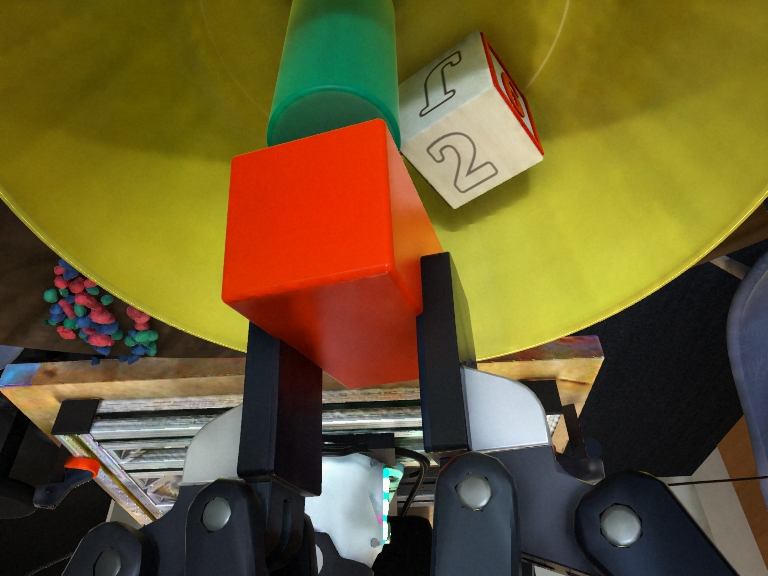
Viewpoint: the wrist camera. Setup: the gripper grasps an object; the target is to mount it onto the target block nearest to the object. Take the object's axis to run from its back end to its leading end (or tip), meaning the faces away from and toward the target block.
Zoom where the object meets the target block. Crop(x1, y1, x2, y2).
crop(150, 0, 580, 430)
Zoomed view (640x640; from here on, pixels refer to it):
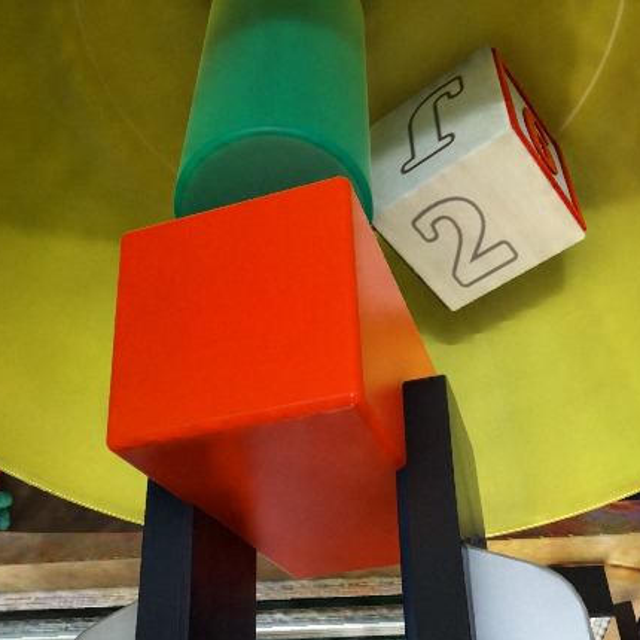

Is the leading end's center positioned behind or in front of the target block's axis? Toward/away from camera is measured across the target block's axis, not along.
behind

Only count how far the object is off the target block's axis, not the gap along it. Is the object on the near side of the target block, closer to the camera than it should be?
No

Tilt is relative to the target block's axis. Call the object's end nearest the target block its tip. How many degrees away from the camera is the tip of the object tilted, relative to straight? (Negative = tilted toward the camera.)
-14.7°

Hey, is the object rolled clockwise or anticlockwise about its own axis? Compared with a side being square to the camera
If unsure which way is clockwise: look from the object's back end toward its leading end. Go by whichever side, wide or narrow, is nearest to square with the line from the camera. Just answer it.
anticlockwise

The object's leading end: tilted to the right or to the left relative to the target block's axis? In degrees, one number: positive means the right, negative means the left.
-3.3
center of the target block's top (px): (273,220)
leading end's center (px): (311,323)
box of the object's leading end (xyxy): [117, 166, 447, 420]
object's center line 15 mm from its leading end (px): (316,415)
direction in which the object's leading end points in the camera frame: [-0.06, -0.91, 0.42]
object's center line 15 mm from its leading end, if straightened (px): (311,400)
